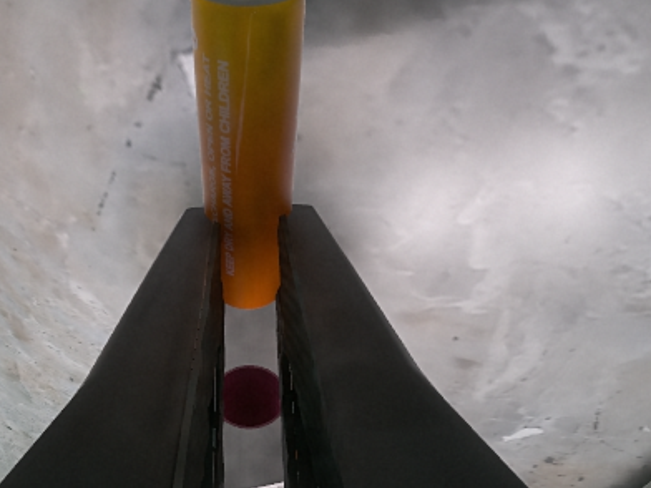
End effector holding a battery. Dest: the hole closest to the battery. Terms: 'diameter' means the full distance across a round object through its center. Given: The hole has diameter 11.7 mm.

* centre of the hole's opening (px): (249, 396)
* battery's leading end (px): (248, 285)
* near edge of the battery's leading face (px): (248, 316)
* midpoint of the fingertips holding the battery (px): (248, 257)
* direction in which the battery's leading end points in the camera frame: [-0.01, 0.72, 0.69]
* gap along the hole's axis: 26 mm
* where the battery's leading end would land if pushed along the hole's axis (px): (249, 384)
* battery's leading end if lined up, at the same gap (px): (247, 298)
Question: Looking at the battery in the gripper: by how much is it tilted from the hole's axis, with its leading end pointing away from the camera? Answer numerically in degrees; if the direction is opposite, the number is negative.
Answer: 4
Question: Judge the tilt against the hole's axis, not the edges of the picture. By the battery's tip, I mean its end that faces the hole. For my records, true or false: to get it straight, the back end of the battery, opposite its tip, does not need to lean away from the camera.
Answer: False
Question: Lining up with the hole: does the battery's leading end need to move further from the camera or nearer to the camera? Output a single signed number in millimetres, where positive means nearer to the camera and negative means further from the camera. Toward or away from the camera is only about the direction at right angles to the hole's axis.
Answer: 2
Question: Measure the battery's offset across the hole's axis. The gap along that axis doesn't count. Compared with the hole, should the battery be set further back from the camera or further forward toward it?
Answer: Further forward
